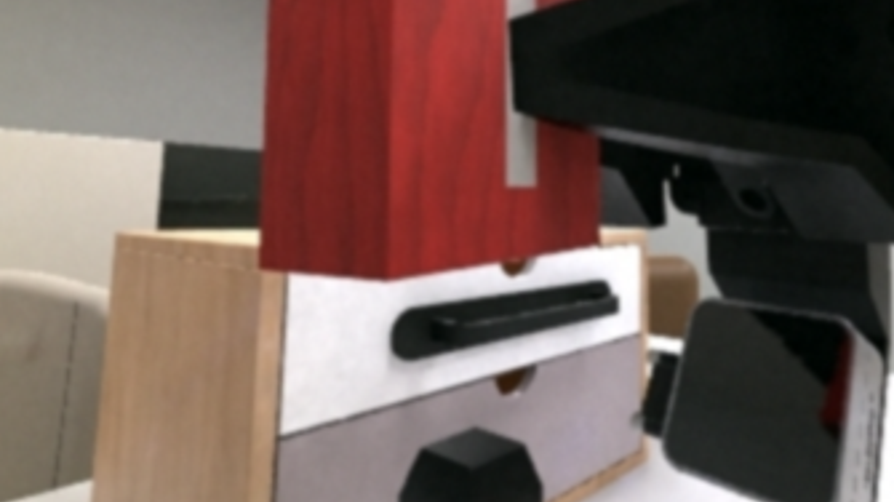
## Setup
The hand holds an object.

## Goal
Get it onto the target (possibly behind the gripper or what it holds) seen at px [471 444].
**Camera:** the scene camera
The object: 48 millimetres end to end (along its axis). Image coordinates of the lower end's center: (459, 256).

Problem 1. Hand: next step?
Roll the object 13° clockwise, as seen from its back end. Move the object 2.0 mm right and 2.0 mm to the near side. Then push it straight on.

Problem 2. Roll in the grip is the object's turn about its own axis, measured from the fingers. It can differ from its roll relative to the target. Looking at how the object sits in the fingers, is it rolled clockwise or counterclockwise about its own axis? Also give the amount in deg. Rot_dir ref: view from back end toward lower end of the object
12° counterclockwise
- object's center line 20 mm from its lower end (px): (460, 97)
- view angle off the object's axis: 84°
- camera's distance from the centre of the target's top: 7.7 cm

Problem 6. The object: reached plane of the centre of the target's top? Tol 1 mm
no
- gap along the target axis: 21.6 mm
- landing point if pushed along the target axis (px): (454, 439)
